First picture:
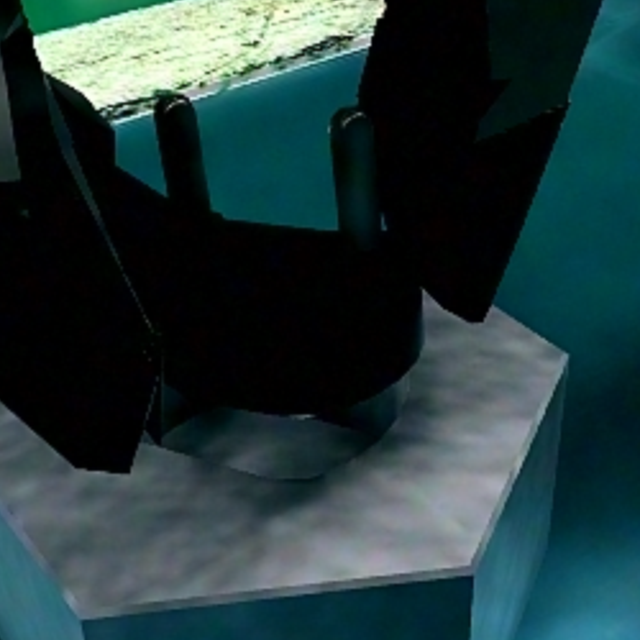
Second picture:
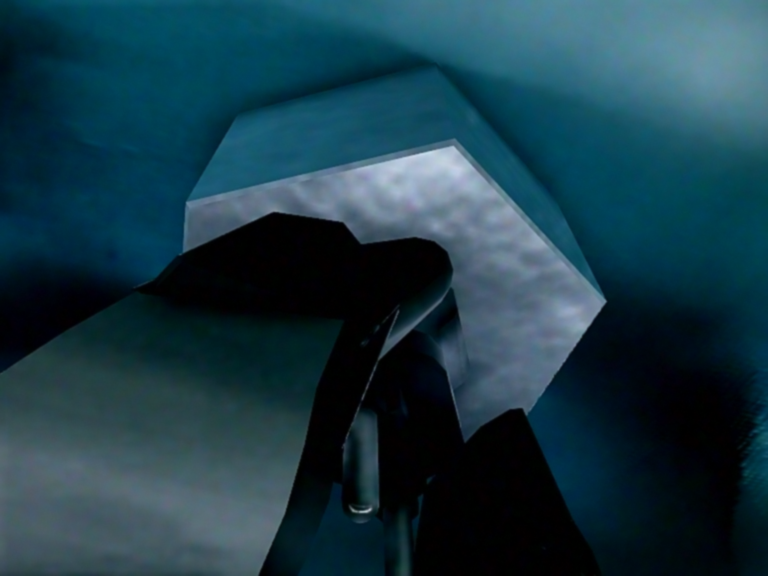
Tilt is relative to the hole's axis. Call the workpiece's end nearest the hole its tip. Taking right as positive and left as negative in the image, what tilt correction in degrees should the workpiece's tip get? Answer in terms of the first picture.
-3.6°
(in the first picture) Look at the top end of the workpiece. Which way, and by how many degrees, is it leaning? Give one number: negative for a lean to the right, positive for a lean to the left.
+3.6°
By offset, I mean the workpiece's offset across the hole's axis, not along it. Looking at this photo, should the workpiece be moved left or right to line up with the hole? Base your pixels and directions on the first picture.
It should be moved left.
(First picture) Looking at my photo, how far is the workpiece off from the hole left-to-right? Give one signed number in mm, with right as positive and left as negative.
+4 mm
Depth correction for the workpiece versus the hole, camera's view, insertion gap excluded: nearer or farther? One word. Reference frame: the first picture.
farther
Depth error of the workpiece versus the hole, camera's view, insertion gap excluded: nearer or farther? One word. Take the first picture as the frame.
nearer
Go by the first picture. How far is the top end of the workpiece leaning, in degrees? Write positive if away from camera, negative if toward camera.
+5.7°
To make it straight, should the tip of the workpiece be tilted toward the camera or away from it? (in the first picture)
The tip should be tilted 5.7° away from the camera.
